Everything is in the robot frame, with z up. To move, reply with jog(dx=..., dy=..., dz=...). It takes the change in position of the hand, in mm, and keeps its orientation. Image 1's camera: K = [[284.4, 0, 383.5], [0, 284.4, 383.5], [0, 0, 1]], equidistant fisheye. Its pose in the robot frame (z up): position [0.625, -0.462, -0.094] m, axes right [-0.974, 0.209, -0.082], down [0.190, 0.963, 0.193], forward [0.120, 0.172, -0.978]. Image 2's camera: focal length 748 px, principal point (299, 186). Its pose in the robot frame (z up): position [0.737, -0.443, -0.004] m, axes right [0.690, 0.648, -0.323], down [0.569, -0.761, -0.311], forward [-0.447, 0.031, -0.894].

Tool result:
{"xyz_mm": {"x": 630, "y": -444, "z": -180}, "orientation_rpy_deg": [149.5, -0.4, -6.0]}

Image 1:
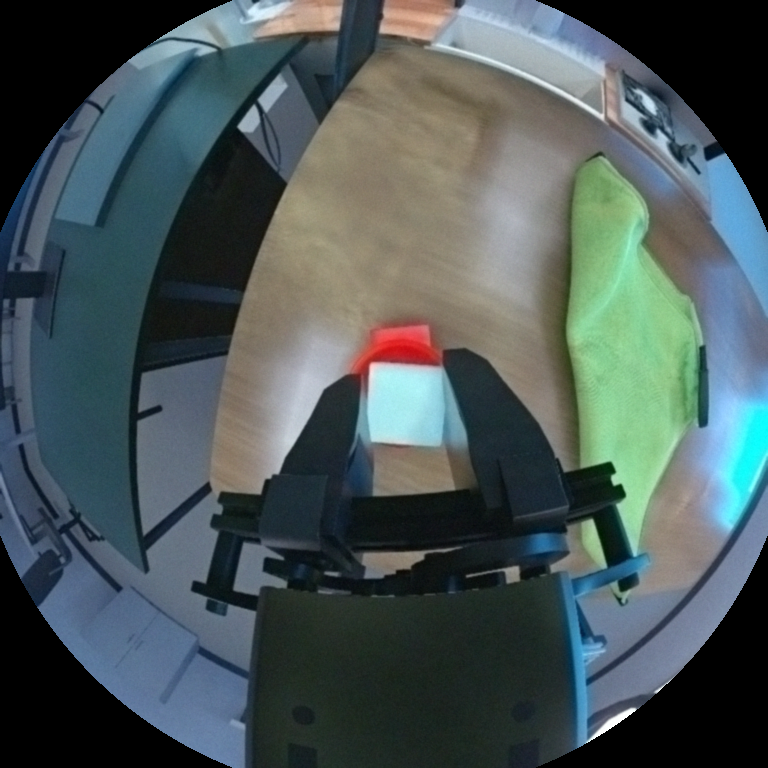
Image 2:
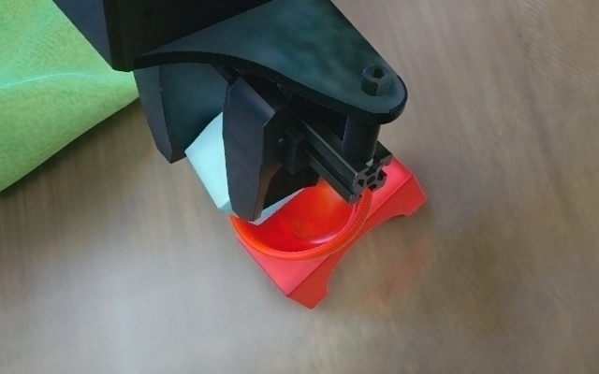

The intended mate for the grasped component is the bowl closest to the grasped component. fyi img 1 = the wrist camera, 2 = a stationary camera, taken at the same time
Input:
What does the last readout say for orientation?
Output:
[149.5, -0.4, -6.0]

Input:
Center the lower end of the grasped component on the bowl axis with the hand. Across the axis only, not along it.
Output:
jog(dx=3, dy=3, dz=0)
